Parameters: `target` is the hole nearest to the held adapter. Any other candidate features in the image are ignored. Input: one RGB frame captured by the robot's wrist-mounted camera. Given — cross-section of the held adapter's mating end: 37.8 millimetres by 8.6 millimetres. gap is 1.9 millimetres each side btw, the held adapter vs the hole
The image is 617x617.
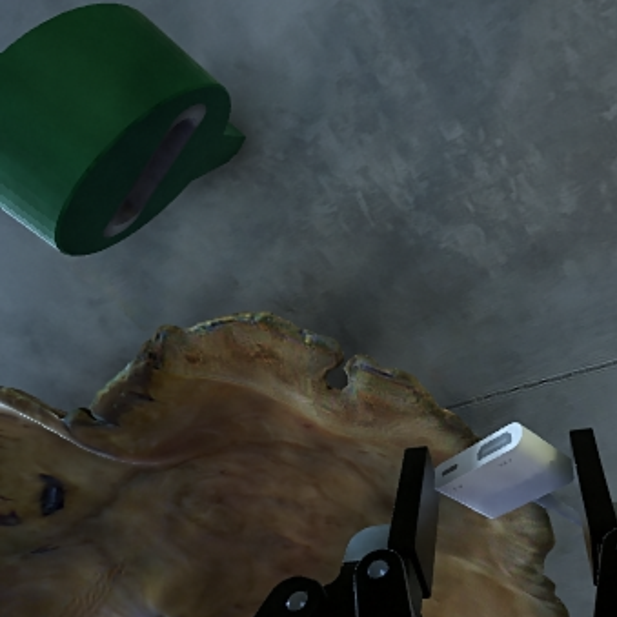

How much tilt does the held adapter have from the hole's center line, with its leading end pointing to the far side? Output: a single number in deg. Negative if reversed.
-13
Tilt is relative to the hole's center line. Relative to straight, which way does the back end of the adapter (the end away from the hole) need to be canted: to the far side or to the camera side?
Camera side
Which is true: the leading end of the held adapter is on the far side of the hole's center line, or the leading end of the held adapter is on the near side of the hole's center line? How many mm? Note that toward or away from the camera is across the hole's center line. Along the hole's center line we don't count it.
28 mm to the near side
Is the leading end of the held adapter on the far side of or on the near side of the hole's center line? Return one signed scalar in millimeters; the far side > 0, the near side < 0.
-28
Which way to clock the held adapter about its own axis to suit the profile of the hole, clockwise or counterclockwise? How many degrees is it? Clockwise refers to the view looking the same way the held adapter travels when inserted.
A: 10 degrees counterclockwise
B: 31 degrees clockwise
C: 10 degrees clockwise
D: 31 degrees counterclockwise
C
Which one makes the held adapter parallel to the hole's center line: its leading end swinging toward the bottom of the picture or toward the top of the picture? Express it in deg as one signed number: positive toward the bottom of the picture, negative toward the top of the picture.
-6
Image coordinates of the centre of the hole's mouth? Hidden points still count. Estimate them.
(153, 173)
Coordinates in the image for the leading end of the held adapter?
(473, 456)
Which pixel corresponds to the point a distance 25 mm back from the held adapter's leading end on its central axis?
(527, 488)
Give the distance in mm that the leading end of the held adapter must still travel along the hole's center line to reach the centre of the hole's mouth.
121 mm
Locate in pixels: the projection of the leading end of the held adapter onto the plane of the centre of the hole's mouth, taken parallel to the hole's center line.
(105, 163)
